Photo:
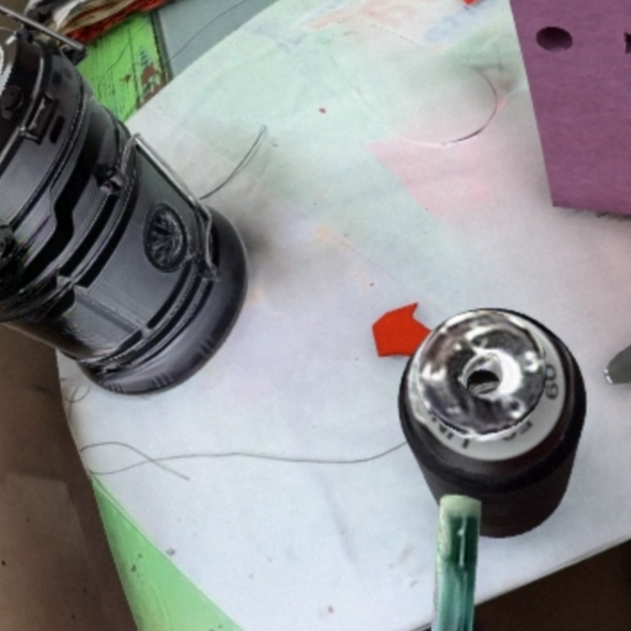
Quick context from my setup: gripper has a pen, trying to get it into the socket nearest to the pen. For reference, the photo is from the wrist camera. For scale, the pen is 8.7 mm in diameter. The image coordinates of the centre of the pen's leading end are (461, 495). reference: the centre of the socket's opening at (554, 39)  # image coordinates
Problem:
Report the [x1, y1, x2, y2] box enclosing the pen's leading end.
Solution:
[440, 494, 481, 497]

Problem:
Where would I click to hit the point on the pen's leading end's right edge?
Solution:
(481, 497)

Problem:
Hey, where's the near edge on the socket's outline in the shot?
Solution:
(556, 26)

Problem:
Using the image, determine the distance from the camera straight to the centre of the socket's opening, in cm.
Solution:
19.1 cm

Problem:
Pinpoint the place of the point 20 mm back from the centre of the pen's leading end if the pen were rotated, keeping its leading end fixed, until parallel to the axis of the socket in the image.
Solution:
(443, 588)

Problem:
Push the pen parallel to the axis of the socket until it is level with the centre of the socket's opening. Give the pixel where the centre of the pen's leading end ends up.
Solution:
(546, 43)

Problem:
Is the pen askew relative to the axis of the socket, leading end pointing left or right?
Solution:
Left

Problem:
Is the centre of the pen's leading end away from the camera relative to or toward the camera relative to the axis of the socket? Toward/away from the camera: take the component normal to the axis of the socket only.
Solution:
Away

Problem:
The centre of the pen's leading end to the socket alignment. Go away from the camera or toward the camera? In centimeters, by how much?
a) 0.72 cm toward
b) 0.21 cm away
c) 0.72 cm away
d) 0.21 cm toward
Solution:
d
